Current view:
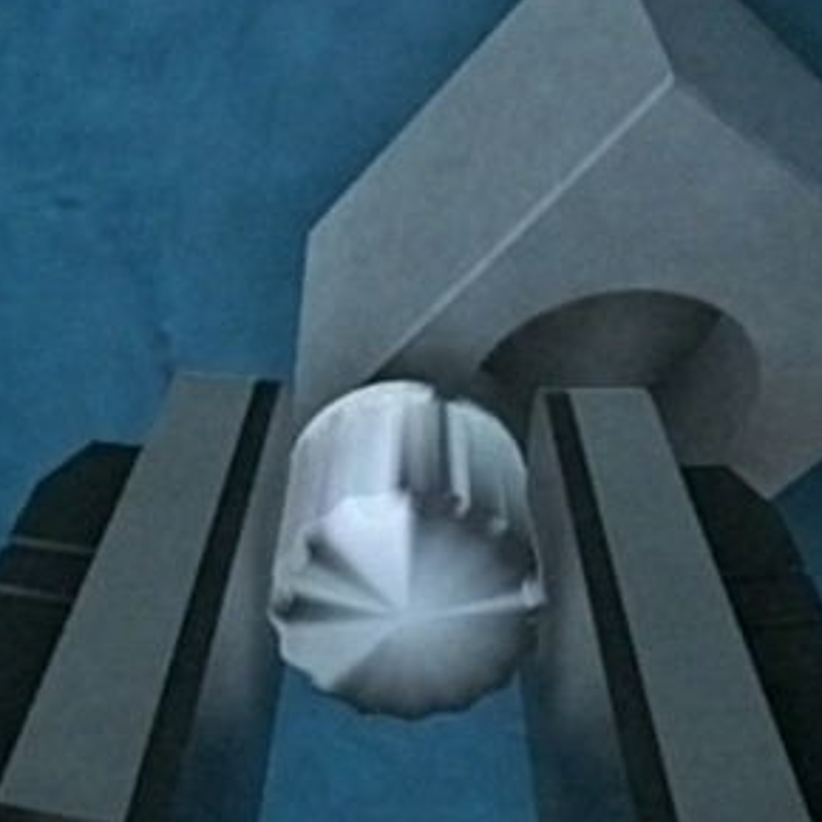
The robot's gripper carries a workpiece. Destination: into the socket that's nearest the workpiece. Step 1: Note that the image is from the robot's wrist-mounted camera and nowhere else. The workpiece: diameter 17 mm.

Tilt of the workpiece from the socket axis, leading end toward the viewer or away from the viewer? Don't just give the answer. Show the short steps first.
If it were straight, the workpiece would be seen about 51° from end-on
It's seen about 23° from end-on
Its tail end leans 51 - 23 = 28° toward the viewer, so its leading end points away from the viewer
Answer: away
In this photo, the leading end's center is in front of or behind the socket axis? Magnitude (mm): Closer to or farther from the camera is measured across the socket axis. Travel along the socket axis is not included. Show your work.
Leading end at (406, 494), socket at (614, 402)
Gap along the axis ≈ 5.6 mm
Pushed straight in, it lands at (405, 436)
Its miss has a component of 8.6 px away from the viewer
Scale that way ≈ 9.02 px/mm
Offset = 8.6 / 9.02 = 1.0 mm
Answer: 1.0 mm behind
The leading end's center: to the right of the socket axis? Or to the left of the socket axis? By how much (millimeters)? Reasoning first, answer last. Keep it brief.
Leading end at (406, 494), socket at (614, 402)
Gap along the axis ≈ 5.6 mm
Pushed straight in, it lands at (405, 436)
Its miss has a component of 213.0 px to the left
Scale that way ≈ 13.65 px/mm
Offset = 213.0 / 13.65 = 15.6 mm
Answer: 15.6 mm left
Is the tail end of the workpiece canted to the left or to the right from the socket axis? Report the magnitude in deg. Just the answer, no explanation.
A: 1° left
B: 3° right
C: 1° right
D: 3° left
B
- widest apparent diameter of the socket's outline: 301 px
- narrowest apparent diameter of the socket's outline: 199 px
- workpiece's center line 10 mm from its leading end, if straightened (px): (409, 611)
